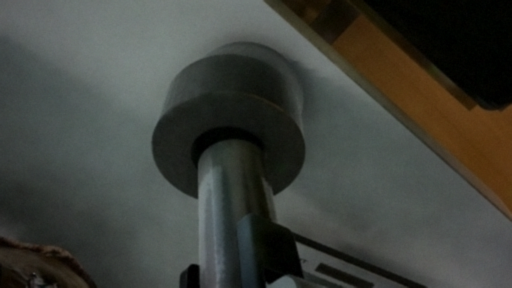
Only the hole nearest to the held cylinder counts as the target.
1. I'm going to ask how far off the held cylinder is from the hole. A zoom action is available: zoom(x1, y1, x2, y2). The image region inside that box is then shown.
zoom(120, 100, 300, 280)
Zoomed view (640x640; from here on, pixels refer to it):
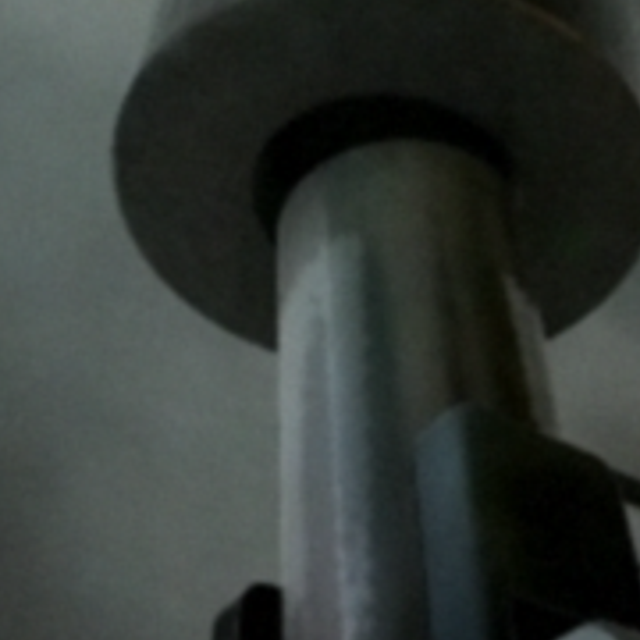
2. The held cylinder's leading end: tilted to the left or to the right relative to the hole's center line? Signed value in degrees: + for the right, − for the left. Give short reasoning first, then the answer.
Leading end at (399, 228)
30 mm back along its center line: (418, 406)
If it were straight, that would be at (386, 405)
The difference has a component of 32.3 px to the right
At about 8.54 px/mm, that's 32.3 / 8.54 = 3.8 mm
Its back end leans asin(3.8 / 30) = 7° that way, so its leading end points to the left
Answer: -7
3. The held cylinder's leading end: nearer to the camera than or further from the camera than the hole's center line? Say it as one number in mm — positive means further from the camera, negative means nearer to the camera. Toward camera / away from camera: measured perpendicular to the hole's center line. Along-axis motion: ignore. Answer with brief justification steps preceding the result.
Leading end at (399, 228), hole at (386, 200)
Gap along the axis ≈ 3.9 mm
Pushed straight in, it lands at (400, 208)
Its miss has a component of 6.9 px further from the camera
Scale that way ≈ 5.41 px/mm
Offset = 6.9 / 5.41 = 1.3 mm
Answer: 1.3
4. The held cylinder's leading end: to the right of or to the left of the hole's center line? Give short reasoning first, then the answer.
Leading end at (399, 228), hole at (386, 200)
Gap along the axis ≈ 3.9 mm
Pushed straight in, it lands at (400, 208)
Its miss has a component of 14.9 px to the right
Scale that way ≈ 7.4 px/mm
Offset = 14.9 / 7.4 = 2.0 mm
Answer: right
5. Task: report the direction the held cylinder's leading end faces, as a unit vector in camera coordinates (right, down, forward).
[-0.12, -0.66, 0.74]
